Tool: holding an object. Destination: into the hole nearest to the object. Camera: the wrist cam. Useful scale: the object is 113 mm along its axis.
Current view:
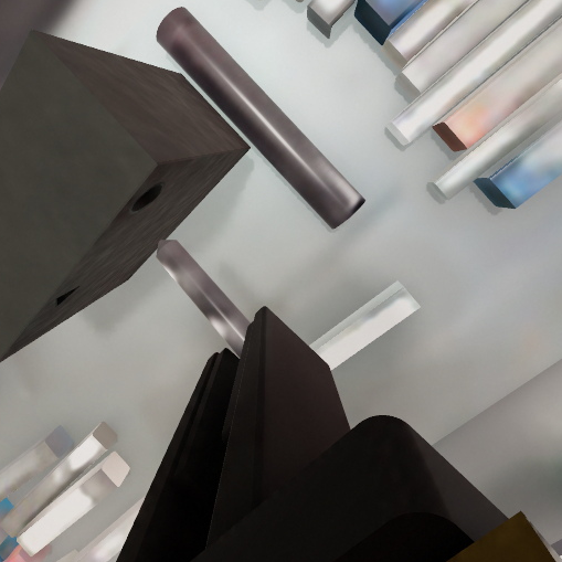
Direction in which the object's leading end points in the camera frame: [-0.67, -0.70, 0.24]
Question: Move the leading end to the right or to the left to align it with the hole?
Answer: Right
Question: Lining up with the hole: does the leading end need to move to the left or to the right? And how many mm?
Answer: 6 mm right
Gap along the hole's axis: 12 mm
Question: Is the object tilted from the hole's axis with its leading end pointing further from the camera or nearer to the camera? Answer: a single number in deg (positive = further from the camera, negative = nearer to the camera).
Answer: 13.0
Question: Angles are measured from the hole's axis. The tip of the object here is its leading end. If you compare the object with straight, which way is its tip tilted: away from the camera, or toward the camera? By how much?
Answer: Away from the camera, 13.0 degrees
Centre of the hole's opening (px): x=147, y=198
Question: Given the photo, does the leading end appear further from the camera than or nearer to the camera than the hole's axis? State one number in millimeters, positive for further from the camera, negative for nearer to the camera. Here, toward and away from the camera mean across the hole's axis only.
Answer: 2
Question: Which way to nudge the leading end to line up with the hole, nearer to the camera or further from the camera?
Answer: Nearer
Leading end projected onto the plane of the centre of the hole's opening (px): x=133, y=212
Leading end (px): x=159, y=241
